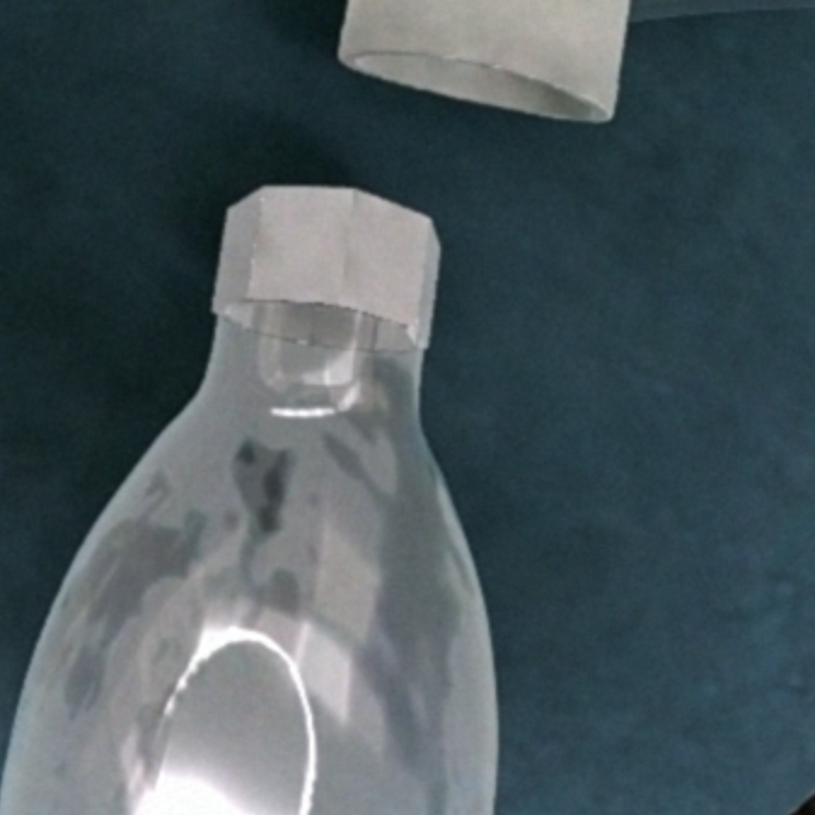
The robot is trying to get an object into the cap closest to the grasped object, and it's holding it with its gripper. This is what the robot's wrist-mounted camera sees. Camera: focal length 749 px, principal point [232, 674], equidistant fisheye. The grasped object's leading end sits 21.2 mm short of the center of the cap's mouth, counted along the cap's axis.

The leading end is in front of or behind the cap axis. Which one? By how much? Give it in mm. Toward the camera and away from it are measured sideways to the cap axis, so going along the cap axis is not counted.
2.2 mm behind
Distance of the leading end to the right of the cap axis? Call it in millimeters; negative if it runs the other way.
-13.5
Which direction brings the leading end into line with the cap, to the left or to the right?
right
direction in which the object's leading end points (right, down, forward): [0.14, -0.95, -0.27]
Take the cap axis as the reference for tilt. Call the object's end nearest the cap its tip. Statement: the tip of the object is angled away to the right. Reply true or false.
false
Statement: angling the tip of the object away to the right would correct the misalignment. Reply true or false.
true
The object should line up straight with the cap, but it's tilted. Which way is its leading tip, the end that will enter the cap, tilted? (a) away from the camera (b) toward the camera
a
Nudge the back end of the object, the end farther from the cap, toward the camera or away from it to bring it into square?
Away from it
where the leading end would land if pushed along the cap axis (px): [360, 65]
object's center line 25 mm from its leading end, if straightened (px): [307, 406]
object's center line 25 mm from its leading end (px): [308, 415]
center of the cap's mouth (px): [475, 85]
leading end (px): [336, 225]
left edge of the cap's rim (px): [355, 62]
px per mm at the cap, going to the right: 8.7
